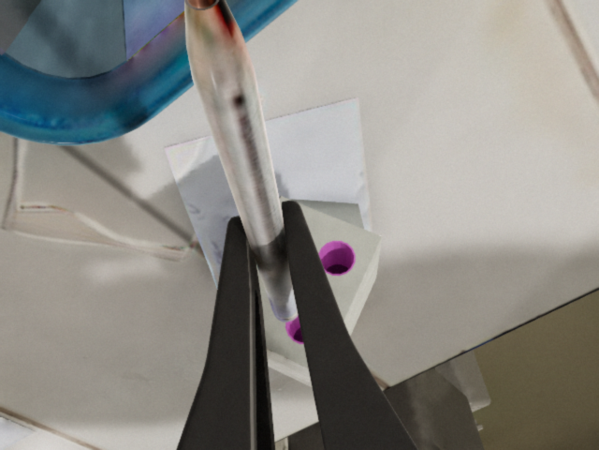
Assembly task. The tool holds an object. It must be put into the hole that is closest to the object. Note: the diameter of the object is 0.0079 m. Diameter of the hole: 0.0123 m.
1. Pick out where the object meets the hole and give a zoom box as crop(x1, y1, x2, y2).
crop(250, 270, 380, 400)
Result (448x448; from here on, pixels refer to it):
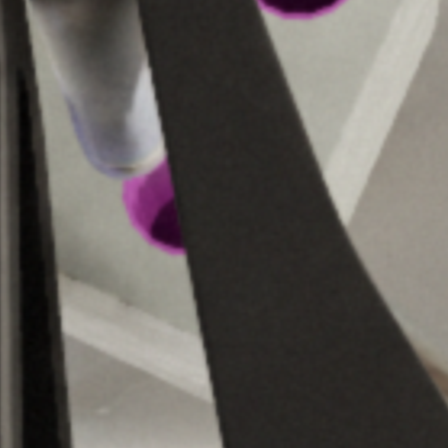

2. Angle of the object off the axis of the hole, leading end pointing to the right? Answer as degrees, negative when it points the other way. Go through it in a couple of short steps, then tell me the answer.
Leading end at [125, 134]
30 mm back along its center line: [93, 16]
If it were straight, that would be at [86, 22]
The difference has a component of 7.1 px to the right
At about 14.04 px/mm, that's 7.1 / 14.04 = 0.5 mm
Its back end leans asin(0.5 / 30) = 1° that way, so its leading end points to the left
Answer: -1

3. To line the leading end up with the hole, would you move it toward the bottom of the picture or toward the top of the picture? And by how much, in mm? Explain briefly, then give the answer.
Leading end at [125, 134], hole at [189, 189]
Gap along the axis ≈ 36.8 mm
Pushed straight in, it lands at [159, 231]
Its miss has a component of 42.0 px toward the bottom of the picture
Scale that way ≈ 9.78 px/mm
Offset = 42.0 / 9.78 = 4.3 mm
Answer: 4.3 mm up

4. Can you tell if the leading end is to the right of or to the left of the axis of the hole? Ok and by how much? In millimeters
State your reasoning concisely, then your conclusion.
Leading end at [125, 134], hole at [189, 189]
Gap along the axis ≈ 36.8 mm
Pushed straight in, it lands at [159, 231]
Its miss has a component of 30.5 px to the left
Scale that way ≈ 9.87 px/mm
Offset = 30.5 / 9.87 = 3.1 mm
Answer: 3.1 mm left

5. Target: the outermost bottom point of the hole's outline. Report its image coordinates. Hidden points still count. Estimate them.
[189, 250]

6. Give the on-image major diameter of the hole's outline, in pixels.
124

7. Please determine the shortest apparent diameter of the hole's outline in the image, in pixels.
118

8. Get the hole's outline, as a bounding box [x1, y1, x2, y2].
[129, 129, 250, 249]

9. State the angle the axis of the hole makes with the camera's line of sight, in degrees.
14

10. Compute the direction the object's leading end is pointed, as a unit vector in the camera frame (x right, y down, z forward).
[0.06, 0.41, 0.91]

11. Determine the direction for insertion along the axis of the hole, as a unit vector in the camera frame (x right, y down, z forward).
[0.07, 0.39, 0.92]
